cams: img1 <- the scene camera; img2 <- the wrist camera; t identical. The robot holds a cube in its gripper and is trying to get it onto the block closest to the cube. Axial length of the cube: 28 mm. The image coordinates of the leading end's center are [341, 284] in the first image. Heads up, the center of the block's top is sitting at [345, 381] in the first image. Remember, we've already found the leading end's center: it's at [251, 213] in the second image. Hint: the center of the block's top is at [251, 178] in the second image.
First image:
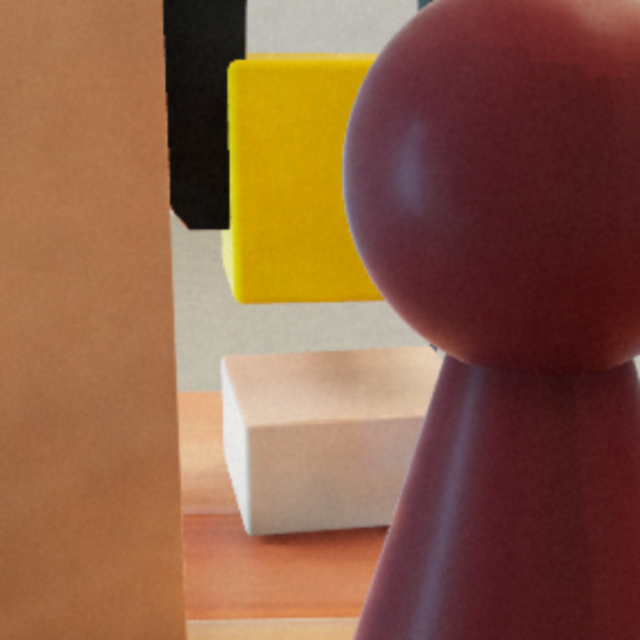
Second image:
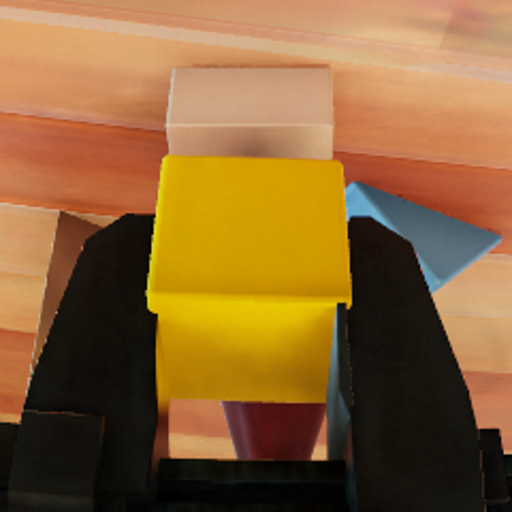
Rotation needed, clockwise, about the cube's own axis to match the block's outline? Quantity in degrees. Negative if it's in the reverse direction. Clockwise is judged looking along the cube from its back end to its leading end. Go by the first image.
-3

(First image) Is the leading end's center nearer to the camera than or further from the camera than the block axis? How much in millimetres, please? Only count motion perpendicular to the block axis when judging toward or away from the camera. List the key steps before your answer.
The first image: leading end at [341, 284], block at [345, 381]
The second image: leading end at [251, 213], block at [251, 178]
Let g be the gap along the axis, d the offset away from the first image's camera, and s the offset to the right in the first image
s ≈ -0.4 mm
In the first image it looks 12.3 mm out along the axis: 0.95 g + 0.3 d = 12.3
In the second image it looks 5.9 mm out along the axis: 0.79 g - 0.61 d + 0.07 s = 5.9
Solving: g = 11.4 mm, d = 5.0 mm
=> 5.0 mm further

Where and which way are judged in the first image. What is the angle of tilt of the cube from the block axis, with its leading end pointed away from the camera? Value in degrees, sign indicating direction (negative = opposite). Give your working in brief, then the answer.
Leading end at [341, 284]
20 mm back along its center line: [339, 124]
If it were straight, that would be at [340, 126]
The difference has a component of 2.6 px further from the camera
At about 1.36 px/mm, that's 2.6 / 1.36 = 1.9 mm
Its back end leans asin(1.9 / 20) = 5° that way, so its leading end points nearer to the camera
=> -5

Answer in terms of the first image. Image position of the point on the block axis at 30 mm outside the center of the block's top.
[343, 144]

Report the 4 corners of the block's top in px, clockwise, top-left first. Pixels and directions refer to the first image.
[219, 354], [433, 344], [482, 410], [242, 425]

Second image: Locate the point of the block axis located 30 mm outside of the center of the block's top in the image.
[245, 326]

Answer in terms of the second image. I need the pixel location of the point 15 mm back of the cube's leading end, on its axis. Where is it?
[249, 285]

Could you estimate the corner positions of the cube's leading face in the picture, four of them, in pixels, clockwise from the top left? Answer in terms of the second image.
[162, 151], [343, 156], [328, 268], [169, 263]

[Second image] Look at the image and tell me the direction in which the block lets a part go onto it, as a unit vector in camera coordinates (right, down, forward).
[0.01, -0.73, 0.69]

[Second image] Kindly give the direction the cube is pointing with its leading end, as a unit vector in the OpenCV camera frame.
[0.00, -0.66, 0.75]

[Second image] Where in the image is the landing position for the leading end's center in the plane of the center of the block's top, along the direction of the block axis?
[252, 161]

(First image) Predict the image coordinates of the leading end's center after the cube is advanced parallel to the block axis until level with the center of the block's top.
[342, 370]
